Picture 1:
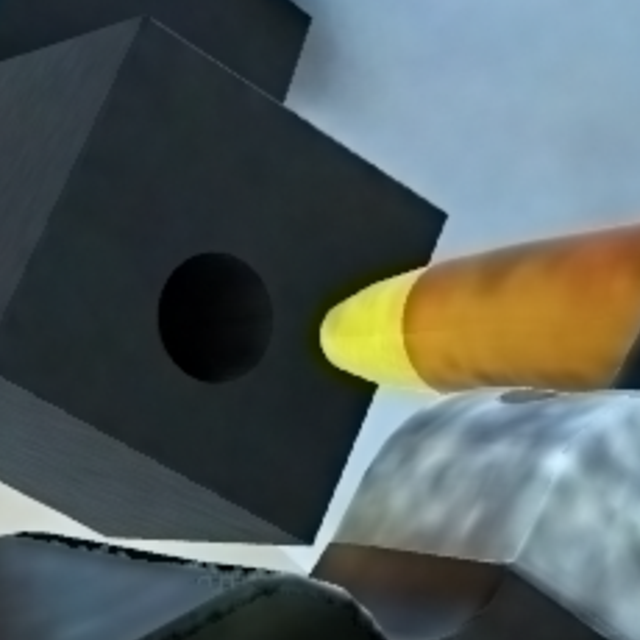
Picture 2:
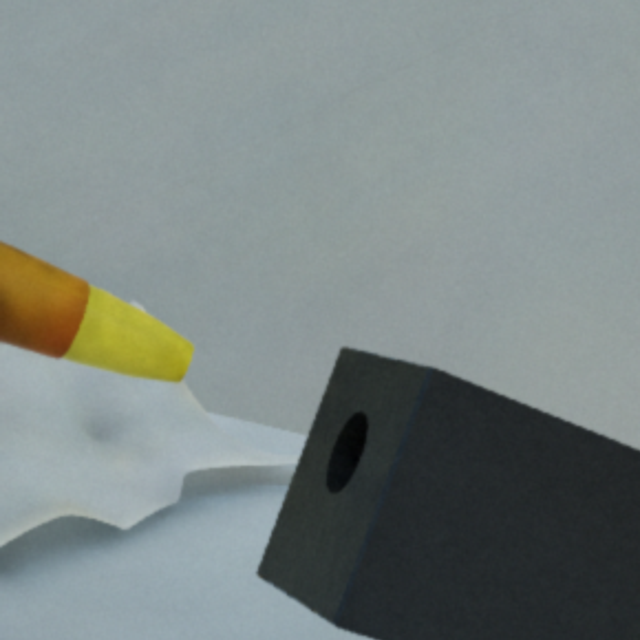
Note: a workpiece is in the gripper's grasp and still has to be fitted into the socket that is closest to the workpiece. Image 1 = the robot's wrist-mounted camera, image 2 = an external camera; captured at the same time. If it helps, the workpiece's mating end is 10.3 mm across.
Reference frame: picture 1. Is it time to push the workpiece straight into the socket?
No. Move the workpiece 3 mm toward the top of the picture and 2 mm away from the viewer. Then push it straight in.
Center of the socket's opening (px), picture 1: [216, 317]
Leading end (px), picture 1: [345, 336]
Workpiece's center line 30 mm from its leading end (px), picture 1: [589, 316]
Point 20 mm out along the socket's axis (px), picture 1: [343, 303]
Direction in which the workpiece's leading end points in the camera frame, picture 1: [-0.59, 0.06, 0.80]
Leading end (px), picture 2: [188, 364]
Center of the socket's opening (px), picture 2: [346, 452]
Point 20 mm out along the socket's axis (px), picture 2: [201, 398]
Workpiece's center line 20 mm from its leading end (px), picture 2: [30, 304]
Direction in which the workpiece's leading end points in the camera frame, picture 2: [0.84, 0.32, 0.43]
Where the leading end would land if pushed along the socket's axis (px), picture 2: [356, 428]
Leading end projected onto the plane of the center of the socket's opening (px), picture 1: [198, 349]
